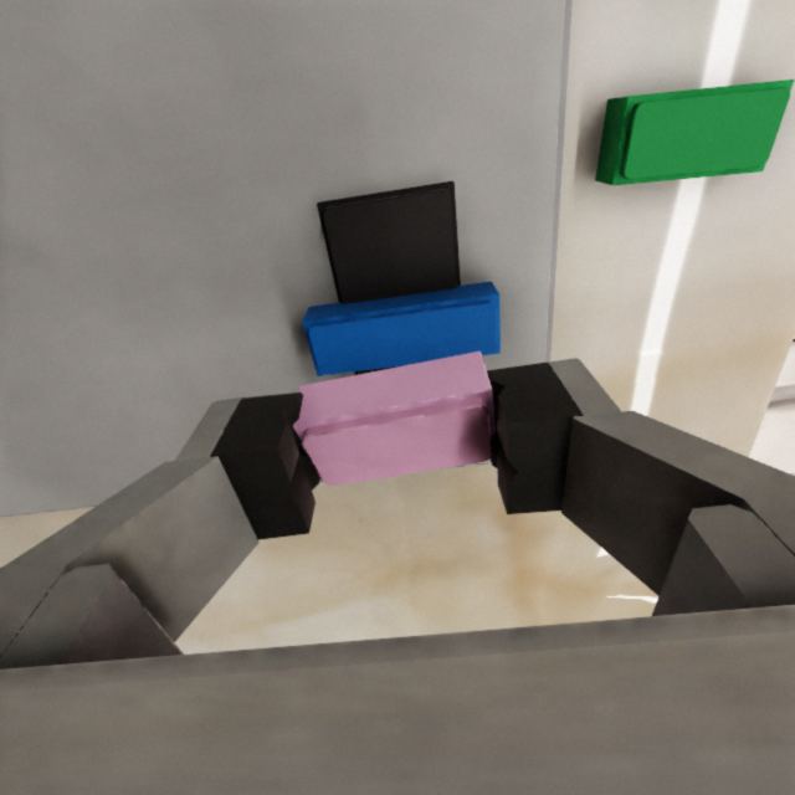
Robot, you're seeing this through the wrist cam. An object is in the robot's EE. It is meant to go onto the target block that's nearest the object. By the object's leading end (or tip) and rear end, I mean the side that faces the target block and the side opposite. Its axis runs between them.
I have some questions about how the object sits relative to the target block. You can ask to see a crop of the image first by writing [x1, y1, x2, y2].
[220, 200, 580, 560]
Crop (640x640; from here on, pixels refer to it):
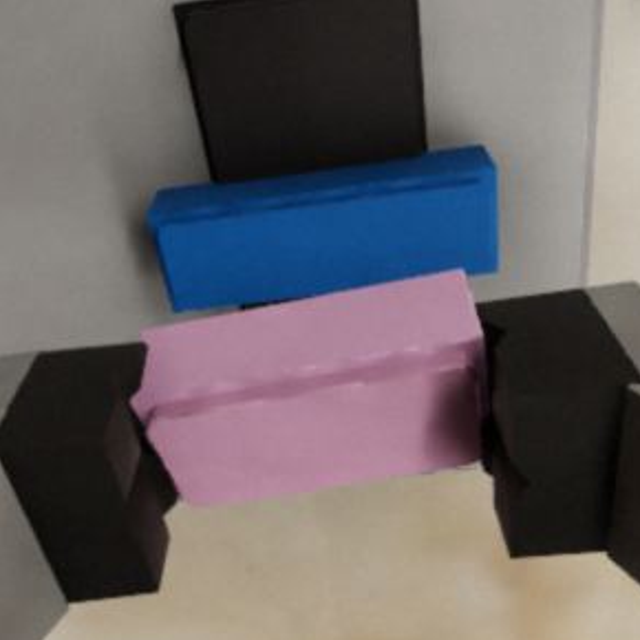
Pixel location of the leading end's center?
[315, 358]
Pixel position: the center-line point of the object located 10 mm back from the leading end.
[318, 431]
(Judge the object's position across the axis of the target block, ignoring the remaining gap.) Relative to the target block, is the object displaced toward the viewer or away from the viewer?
Toward the viewer
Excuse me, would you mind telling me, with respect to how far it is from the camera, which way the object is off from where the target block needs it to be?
Too near the camera
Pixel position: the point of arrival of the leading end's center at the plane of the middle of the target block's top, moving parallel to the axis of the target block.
[314, 238]
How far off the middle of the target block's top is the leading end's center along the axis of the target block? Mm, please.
30.2 mm
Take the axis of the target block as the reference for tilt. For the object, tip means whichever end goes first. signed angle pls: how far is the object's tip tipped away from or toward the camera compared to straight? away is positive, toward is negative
-9.7°
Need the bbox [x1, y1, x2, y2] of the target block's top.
[151, 179, 494, 314]
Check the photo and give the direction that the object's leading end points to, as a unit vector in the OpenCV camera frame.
[-0.04, -0.67, 0.74]
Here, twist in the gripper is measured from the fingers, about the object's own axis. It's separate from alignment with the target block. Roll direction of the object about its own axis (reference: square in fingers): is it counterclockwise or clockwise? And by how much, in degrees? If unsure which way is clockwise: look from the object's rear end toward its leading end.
5.2° counterclockwise
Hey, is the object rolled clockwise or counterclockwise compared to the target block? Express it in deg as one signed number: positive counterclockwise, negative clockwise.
4.5
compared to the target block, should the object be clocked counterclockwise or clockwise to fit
clockwise
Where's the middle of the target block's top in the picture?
[326, 250]
